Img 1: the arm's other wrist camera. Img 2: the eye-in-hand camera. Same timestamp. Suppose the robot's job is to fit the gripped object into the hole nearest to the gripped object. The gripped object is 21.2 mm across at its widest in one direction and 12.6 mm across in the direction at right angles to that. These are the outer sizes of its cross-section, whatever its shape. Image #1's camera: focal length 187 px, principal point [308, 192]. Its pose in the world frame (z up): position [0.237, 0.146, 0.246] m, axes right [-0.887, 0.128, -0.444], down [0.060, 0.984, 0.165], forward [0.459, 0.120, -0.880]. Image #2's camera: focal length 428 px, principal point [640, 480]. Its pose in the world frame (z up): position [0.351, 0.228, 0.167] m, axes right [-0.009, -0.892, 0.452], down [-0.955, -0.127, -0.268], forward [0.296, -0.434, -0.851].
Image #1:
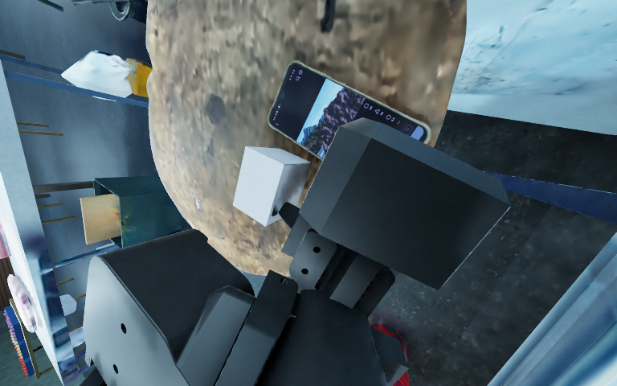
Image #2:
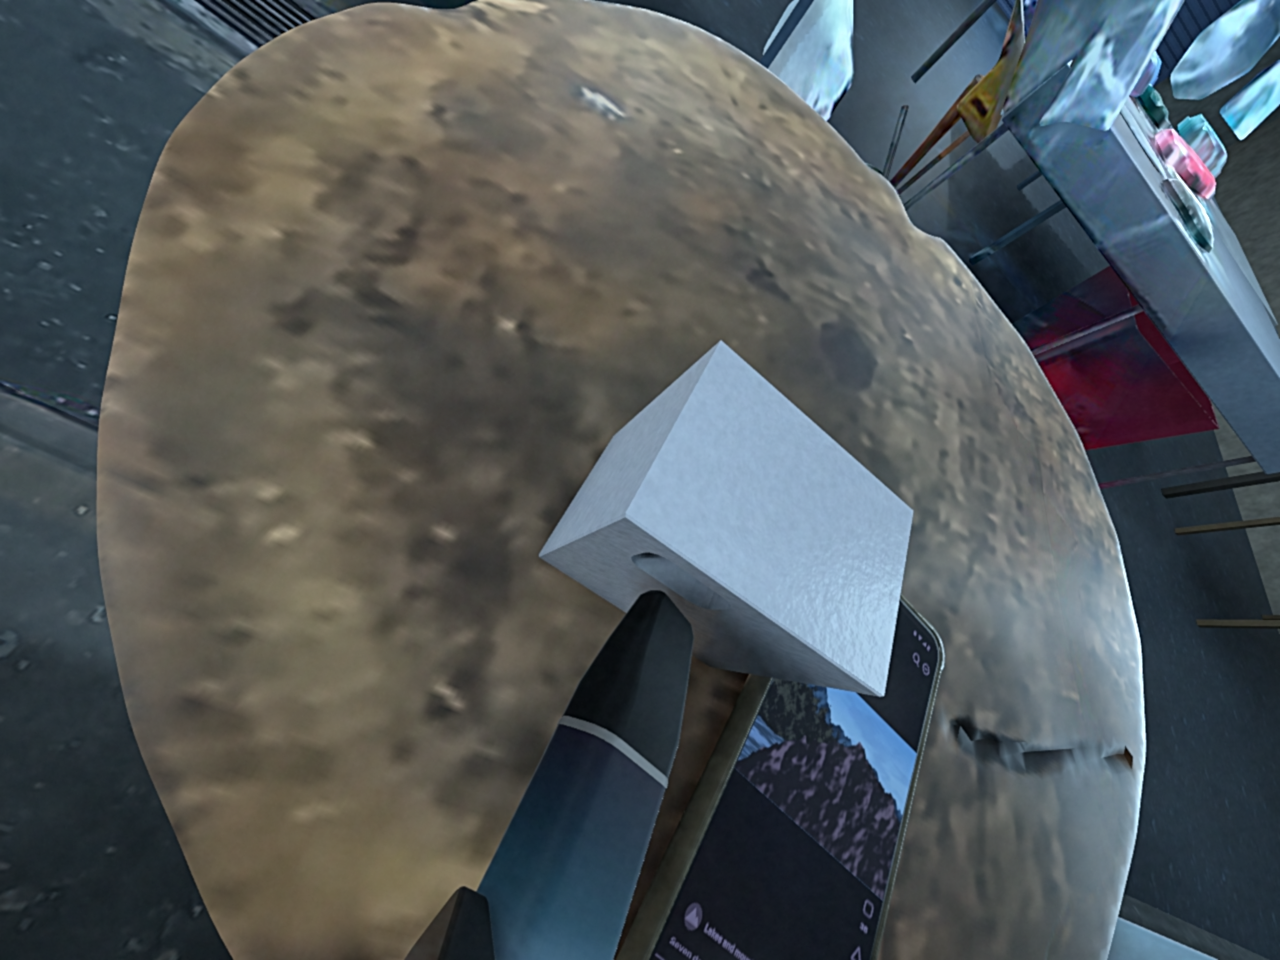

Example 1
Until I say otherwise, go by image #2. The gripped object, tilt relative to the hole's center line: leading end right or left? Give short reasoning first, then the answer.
Leading end at [670, 609]
30 mm back along its center line: [606, 771]
If it were straight, that would be at [601, 768]
The difference has a component of 5.9 px right
At about 6.18 px/mm, that's 5.9 / 6.18 = 1.0 mm
Its back end leans asin(1.0 / 30) = 2° that way, so its leading end points left
Answer: Left
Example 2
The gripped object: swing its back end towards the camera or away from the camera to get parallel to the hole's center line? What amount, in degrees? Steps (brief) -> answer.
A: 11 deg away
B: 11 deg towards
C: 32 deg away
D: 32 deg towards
If it were straight, the gripped object would be seen about 75° from end-on
It's seen about 64° from end-on
Its back end leans 75 - 64 = 11° towards the camera, so its leading end points away from the camera
Answer: A
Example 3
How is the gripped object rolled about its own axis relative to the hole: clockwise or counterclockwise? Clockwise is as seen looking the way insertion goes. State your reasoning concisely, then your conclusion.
Across its leading end, its midline runs from [660, 608] to [681, 609]
Matched to the hole, that would run from [663, 611] to [678, 606]
So it's rolled about 21° clockwise
Answer: Clockwise
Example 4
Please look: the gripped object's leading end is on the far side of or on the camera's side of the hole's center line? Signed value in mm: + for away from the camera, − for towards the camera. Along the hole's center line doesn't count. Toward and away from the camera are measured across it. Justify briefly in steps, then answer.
Image #2: leading end at [670, 609], hole at [680, 582]
Image #1: leading end at [282, 207], hole at [277, 206]
Let g be the gap along the axis, d the offset away from image #2's camera, and s the offset to the right in image #2
s ≈ 0.3 mm
In image #2 it looks 5.7 mm out along the axis: 0.95 g + 0.32 d = 5.7
In image #1 it looks -2.2 mm across the axis (down is positive): -0.84 d - 0.55 s = -2.2
Solving: g = 5.2 mm, d = 2.4 mm
Answer: +2.4
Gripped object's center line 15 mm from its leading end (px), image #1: [292, 215]
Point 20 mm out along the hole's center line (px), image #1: [292, 215]
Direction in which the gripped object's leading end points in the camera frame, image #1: [-0.72, -0.51, 0.48]
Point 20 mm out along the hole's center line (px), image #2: [638, 678]
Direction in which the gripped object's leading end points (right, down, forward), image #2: [0.38, -0.67, 0.63]
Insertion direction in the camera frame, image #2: [0.43, -0.77, 0.47]
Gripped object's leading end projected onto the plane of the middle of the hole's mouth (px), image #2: [680, 586]
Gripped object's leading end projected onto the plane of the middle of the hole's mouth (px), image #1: [278, 205]
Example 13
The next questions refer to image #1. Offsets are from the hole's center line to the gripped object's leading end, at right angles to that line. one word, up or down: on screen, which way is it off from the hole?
up
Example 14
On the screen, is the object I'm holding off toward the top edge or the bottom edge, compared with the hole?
top
